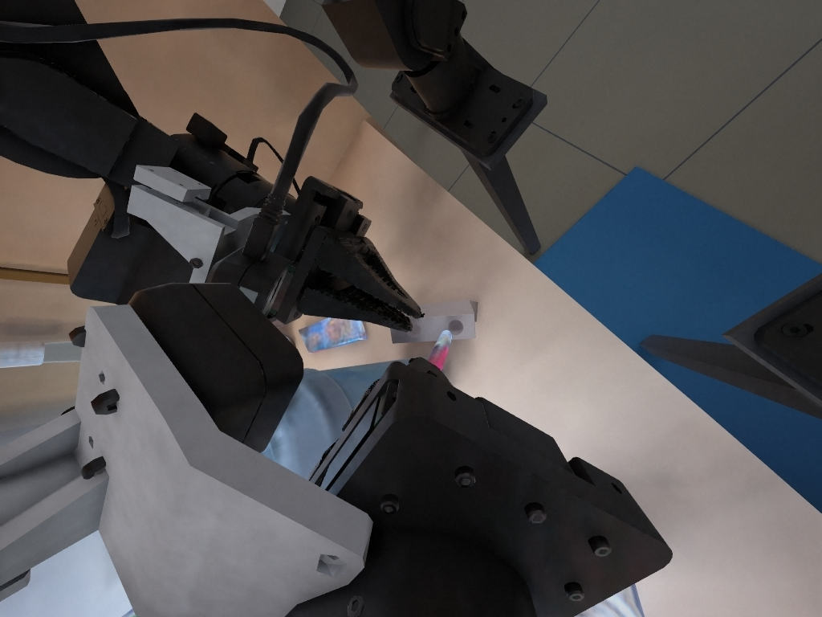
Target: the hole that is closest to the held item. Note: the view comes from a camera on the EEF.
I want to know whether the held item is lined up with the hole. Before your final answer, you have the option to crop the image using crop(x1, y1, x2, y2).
crop(390, 290, 490, 390)
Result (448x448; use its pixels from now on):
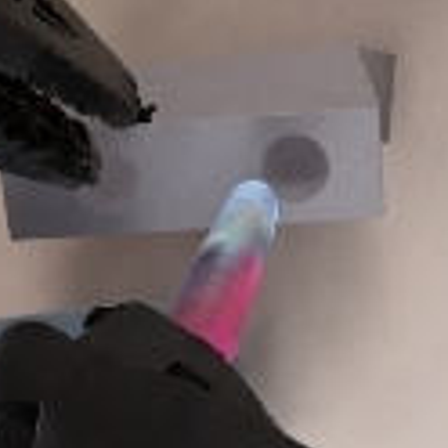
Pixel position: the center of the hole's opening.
(295, 169)
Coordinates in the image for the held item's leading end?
(260, 190)
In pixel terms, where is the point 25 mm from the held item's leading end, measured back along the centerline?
(244, 230)
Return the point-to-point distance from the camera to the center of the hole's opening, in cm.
24.3 cm
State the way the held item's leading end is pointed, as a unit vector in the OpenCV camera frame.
[0.26, -0.21, 0.94]
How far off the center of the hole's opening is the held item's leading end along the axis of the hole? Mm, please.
0.7 mm
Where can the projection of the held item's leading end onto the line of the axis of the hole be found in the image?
(295, 170)
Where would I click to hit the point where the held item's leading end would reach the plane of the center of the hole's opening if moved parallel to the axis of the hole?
(260, 189)
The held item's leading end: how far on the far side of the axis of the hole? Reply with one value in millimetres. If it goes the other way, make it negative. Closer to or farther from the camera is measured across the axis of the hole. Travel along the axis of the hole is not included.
3.7
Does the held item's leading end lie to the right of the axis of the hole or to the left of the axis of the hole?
Left
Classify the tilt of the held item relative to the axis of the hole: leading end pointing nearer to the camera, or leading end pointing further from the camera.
Further
